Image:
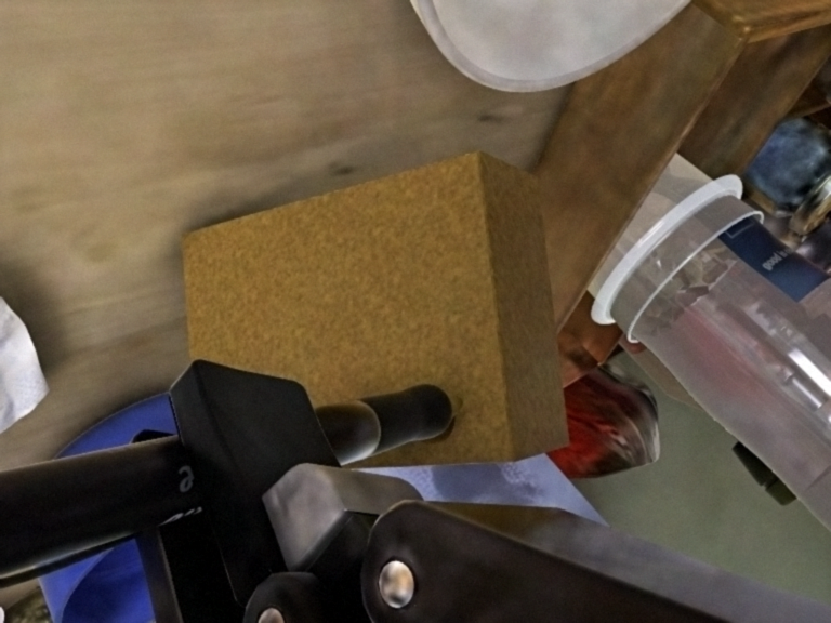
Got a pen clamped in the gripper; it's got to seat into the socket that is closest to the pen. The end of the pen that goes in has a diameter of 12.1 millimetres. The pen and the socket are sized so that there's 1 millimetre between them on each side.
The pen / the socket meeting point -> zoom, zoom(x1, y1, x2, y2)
zoom(310, 280, 590, 560)
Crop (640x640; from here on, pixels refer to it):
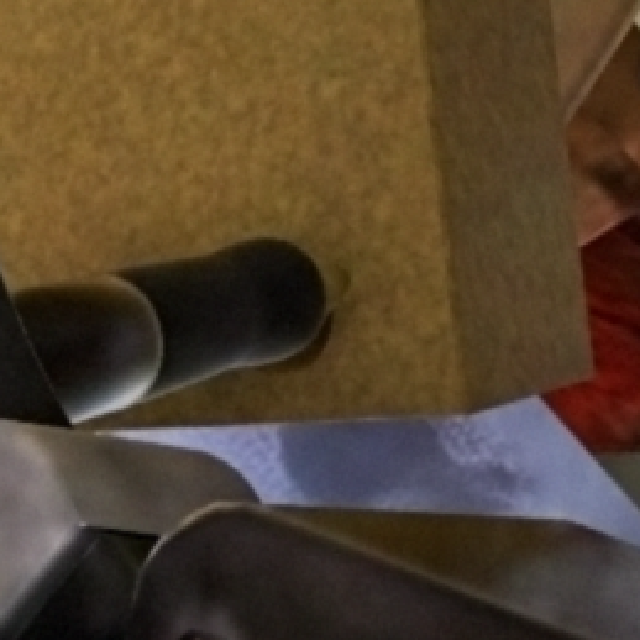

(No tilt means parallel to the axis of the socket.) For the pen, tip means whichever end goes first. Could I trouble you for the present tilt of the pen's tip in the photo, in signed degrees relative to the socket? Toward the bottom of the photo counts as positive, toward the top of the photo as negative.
-3.3°

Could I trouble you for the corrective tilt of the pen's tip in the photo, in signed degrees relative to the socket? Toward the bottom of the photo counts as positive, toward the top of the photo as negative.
+3.3°

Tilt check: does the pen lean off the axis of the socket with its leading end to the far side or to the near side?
far side

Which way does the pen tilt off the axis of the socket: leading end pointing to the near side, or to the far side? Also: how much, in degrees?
3.2° to the far side

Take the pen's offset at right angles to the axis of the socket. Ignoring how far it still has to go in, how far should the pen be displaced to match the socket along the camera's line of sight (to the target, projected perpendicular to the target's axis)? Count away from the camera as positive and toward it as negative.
+10 mm

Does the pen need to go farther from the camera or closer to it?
Farther from the camera, by 10 mm.

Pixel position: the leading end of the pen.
[339, 279]

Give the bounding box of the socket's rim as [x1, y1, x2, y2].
[223, 247, 332, 375]

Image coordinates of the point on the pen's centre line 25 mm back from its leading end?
[226, 309]

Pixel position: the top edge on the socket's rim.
[267, 248]

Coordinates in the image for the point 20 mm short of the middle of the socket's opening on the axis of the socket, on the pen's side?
[174, 326]

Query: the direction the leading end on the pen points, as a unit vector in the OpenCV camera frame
[0.47, -0.01, 0.88]

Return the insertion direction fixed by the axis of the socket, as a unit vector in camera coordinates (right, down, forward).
[0.53, 0.04, 0.85]

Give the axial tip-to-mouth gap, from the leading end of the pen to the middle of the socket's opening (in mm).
2

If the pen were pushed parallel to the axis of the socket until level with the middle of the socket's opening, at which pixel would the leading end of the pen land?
[348, 278]

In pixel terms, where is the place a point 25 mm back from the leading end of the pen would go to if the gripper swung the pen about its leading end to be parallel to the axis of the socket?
[211, 295]
